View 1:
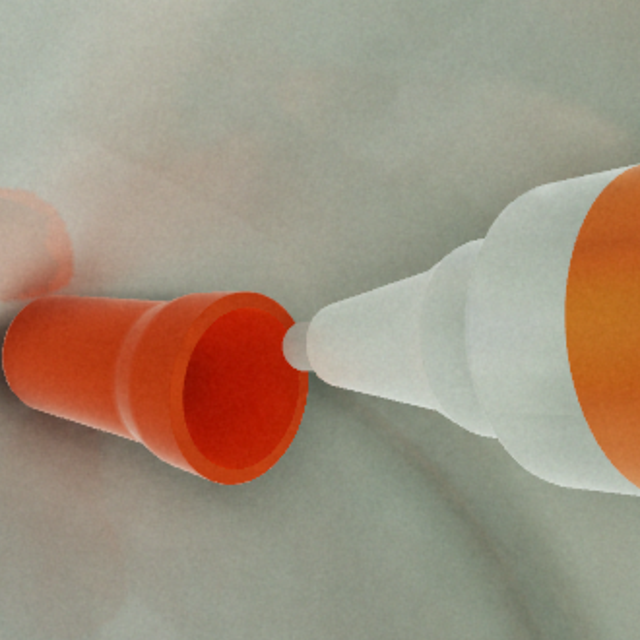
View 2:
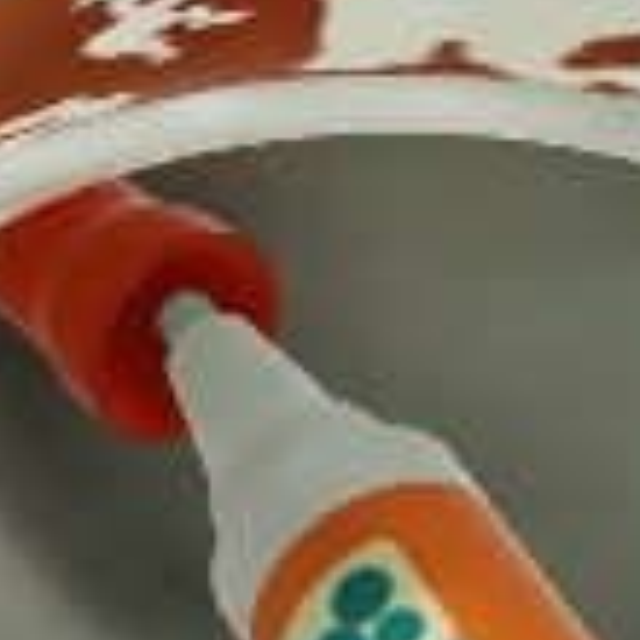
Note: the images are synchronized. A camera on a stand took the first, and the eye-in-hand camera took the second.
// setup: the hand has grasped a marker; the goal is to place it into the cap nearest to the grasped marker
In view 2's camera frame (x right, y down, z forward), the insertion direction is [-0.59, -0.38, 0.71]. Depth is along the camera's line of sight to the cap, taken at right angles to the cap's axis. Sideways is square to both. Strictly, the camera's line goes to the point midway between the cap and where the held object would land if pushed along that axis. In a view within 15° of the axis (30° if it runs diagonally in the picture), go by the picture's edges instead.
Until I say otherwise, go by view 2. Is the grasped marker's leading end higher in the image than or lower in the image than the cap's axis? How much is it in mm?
higher, 1.3 mm
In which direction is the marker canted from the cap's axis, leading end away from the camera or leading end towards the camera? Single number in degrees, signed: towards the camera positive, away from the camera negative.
-3
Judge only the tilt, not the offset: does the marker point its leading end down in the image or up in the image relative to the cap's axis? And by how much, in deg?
up, 13°
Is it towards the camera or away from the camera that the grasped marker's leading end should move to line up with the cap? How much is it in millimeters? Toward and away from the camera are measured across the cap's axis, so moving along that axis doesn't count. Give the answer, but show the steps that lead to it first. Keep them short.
View 2: leading end at [180, 309], cap at [185, 338]
View 1: leading end at [295, 346], cap at [244, 388]
Let g be the gap along the axis, d the offset away from view 2's camera, and s the offset downward in view 2
s ≈ -1.3 mm
In view 2 it looks -1.4 mm out along the axis: 0.69 g + 0.72 d = -1.4
In view 1 it looks -4.0 mm across the axis (down is positive): 0.98 d - 0.21 s = -4.0
Solving: g = 2.5 mm, d = -4.4 mm
Answer: away, 4.4 mm
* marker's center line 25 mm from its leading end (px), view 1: [578, 333]
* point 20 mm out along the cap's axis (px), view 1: [472, 433]
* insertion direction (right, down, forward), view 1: [-0.63, -0.07, 0.77]
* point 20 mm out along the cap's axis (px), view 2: [366, 470]
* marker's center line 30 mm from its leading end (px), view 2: [377, 591]
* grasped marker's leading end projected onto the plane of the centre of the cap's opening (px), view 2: [158, 293]
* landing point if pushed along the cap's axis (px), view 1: [272, 343]
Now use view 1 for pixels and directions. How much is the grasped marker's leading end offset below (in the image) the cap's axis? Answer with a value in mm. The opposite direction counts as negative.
-3.9
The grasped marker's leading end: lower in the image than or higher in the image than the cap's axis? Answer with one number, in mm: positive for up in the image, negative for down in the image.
3.9
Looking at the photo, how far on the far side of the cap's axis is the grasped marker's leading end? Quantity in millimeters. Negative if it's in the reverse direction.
2.4
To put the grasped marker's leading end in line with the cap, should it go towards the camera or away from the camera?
towards
